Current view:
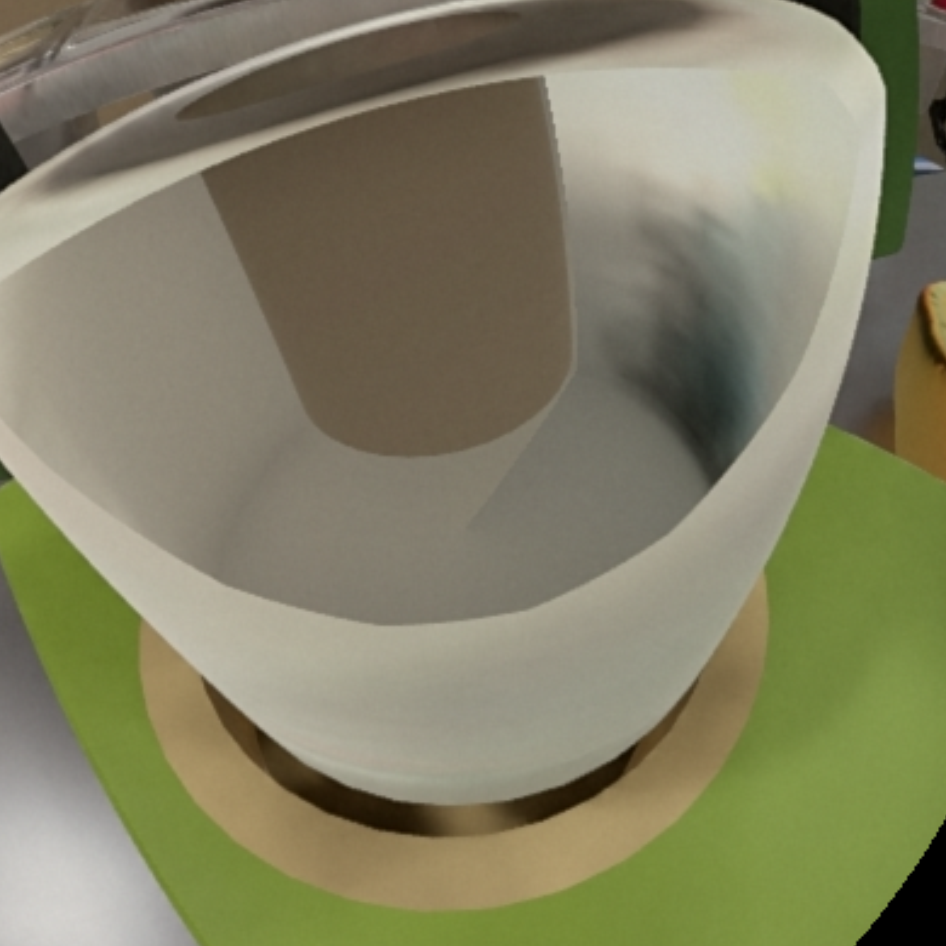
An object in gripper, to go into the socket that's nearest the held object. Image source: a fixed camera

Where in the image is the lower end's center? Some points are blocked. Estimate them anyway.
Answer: x=465, y=528
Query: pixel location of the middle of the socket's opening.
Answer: x=454, y=560
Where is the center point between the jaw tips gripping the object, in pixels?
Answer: x=425, y=329
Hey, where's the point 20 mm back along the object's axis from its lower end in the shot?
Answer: x=439, y=384
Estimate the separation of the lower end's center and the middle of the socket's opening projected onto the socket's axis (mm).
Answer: 6.2
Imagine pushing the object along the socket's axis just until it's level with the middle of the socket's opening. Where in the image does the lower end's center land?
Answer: x=464, y=563
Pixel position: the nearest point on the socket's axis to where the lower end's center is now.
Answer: x=453, y=525
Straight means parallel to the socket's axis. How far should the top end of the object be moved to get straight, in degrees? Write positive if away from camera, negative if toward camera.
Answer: +4°
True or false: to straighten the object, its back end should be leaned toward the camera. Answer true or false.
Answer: false
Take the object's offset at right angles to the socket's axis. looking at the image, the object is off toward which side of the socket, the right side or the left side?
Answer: the right side
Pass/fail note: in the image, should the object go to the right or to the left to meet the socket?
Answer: To the left
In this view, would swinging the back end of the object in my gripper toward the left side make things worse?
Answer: Yes
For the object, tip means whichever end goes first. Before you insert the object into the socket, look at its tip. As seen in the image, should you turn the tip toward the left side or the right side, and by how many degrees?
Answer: The left side, 5 degrees
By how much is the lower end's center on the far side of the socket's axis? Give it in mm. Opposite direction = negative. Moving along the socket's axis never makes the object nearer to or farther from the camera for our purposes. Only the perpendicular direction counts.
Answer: -0.5
